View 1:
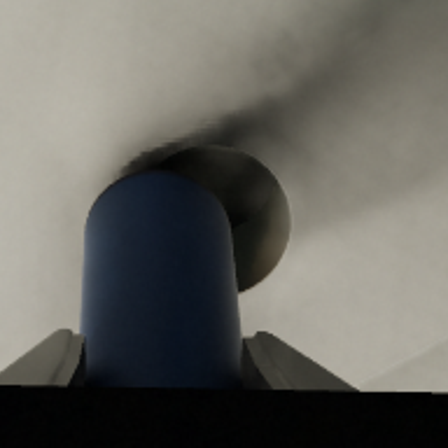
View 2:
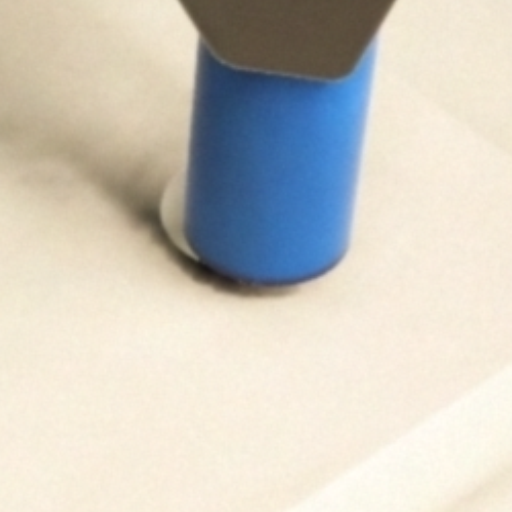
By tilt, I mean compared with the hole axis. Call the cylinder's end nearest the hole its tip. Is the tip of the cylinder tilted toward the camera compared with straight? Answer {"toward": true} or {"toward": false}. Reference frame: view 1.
{"toward": true}

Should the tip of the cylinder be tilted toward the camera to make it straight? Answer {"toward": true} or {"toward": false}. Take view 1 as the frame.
{"toward": false}

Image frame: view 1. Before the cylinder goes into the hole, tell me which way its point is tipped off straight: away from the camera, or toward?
Toward

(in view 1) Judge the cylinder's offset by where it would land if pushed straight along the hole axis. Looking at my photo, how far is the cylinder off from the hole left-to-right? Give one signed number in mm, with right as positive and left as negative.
-5.9 mm

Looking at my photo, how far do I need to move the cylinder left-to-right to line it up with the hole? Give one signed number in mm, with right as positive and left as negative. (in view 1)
+5.9 mm

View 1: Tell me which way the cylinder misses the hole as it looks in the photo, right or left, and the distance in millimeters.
Left, 5.9 millimeters
